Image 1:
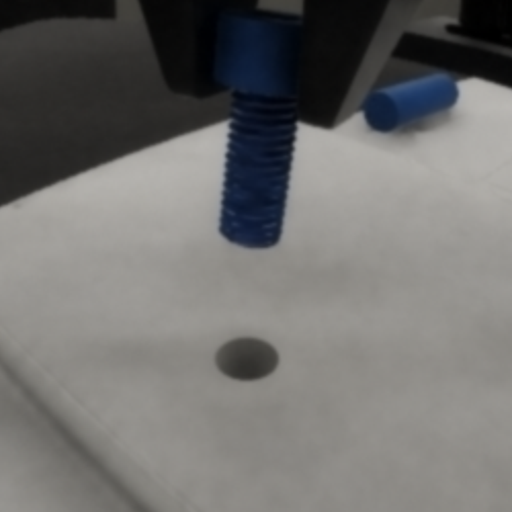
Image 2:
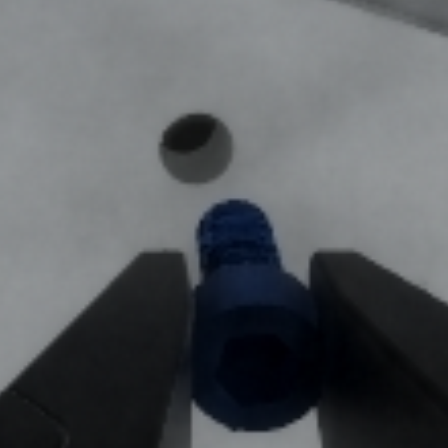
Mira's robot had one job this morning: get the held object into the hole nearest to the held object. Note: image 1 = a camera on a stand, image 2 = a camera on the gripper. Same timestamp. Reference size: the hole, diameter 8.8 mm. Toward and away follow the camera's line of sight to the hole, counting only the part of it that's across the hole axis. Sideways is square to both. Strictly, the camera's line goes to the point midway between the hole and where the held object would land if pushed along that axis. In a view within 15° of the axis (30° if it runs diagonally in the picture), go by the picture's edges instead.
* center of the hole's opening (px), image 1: [246, 357]
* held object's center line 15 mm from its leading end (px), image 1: [262, 125]
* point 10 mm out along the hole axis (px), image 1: [246, 300]
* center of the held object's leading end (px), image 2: [233, 231]
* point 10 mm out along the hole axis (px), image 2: [208, 173]
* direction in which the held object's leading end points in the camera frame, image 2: [0.00, -0.29, 0.96]
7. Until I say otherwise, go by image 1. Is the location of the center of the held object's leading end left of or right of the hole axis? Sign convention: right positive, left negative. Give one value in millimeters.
0.4
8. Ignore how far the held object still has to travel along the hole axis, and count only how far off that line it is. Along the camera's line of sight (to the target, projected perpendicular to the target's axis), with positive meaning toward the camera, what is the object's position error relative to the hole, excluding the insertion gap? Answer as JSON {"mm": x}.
{"mm": -4.8}
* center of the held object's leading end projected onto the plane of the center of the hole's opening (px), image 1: [249, 335]
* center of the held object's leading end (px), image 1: [249, 234]
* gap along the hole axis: 17.2 mm
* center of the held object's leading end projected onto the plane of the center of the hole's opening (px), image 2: [210, 184]
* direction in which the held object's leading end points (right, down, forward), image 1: [-0.07, 0.76, 0.65]
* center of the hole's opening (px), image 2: [197, 149]
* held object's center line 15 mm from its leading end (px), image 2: [246, 296]
